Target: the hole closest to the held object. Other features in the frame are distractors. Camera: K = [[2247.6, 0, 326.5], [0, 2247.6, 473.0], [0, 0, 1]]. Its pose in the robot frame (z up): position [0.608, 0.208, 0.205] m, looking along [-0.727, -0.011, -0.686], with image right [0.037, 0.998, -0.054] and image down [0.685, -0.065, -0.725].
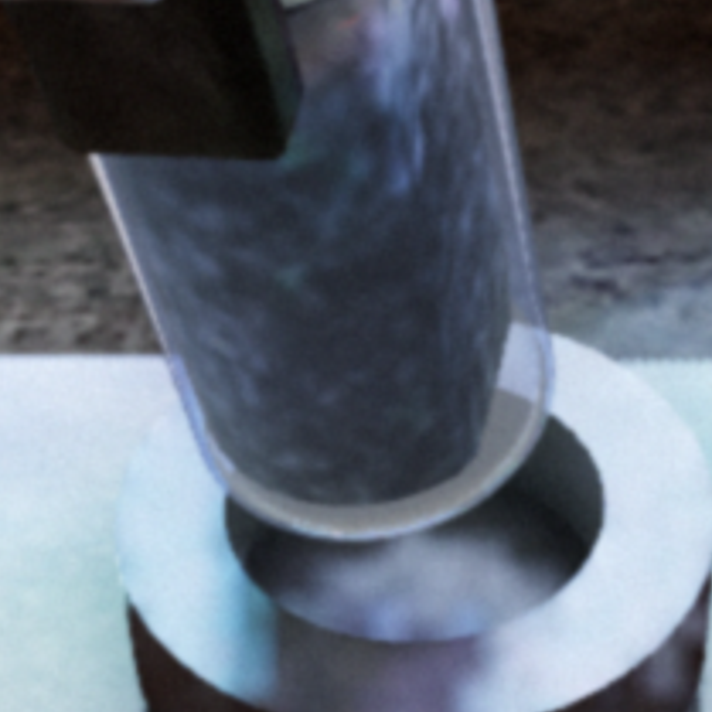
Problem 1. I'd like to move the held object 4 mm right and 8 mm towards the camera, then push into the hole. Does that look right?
No. Swing the held object's upper end 8° right and 9° away from the camera, pivoting on its lower end. Then make that move, and slide it straight in.
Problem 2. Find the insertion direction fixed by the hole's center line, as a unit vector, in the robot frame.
[0.00, 0.00, -1.00]
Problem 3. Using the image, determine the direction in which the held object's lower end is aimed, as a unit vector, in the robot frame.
[-0.14, 0.14, -0.98]
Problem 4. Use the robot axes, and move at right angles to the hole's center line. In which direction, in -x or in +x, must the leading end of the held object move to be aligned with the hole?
+x
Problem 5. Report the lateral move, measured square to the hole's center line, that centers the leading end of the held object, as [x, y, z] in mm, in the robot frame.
[8.5, 3.6, 0.0]
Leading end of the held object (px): [376, 404]
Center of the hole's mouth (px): [413, 500]
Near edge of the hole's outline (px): [421, 641]
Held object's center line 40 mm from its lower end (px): [311, 164]
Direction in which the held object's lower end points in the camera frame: [0.19, 0.60, 0.78]
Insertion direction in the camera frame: [0.05, 0.73, 0.69]
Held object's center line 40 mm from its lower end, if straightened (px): [361, 123]
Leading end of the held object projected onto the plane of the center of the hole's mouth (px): [379, 453]
